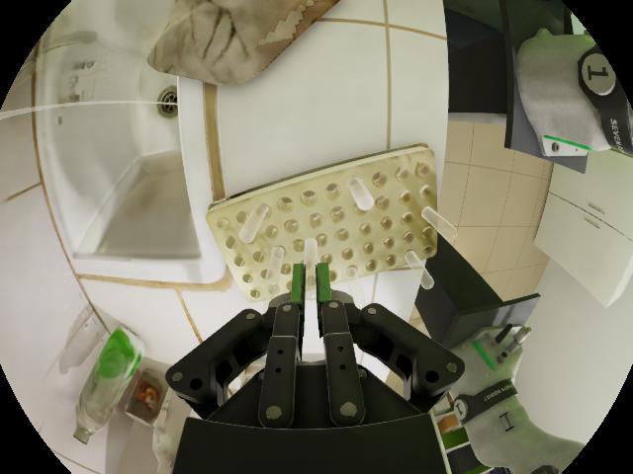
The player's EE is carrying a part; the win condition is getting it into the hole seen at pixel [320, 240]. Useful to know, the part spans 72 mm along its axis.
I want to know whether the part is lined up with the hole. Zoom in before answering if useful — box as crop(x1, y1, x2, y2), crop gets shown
crop(250, 200, 350, 300)
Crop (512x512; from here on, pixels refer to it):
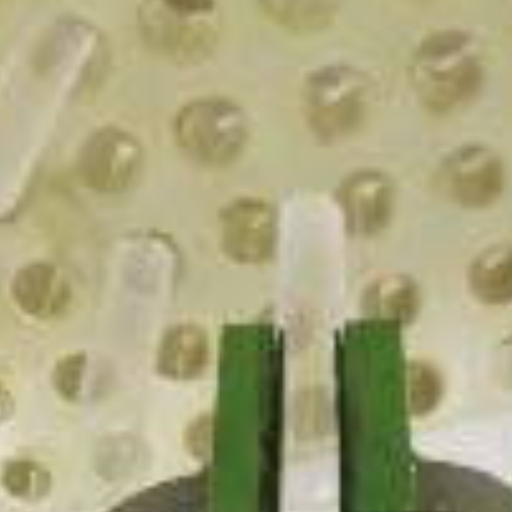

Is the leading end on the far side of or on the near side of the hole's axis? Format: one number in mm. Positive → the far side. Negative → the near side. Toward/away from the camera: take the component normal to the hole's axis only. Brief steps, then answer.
Leading end at (311, 222), hole at (362, 207)
Gap along the axis ≈ 11.4 mm
Pushed straight in, it lands at (310, 191)
Its miss has a component of 18.5 px to the near side
Scale that way ≈ 4.95 px/mm
Offset = 18.5 / 4.95 = 3.7 mm
So: -3.7

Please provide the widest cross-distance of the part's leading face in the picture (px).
66

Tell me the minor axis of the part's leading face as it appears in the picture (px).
59

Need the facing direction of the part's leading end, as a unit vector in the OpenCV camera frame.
[-0.02, -0.43, 0.90]

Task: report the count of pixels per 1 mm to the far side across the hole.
4.9

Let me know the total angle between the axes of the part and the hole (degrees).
1
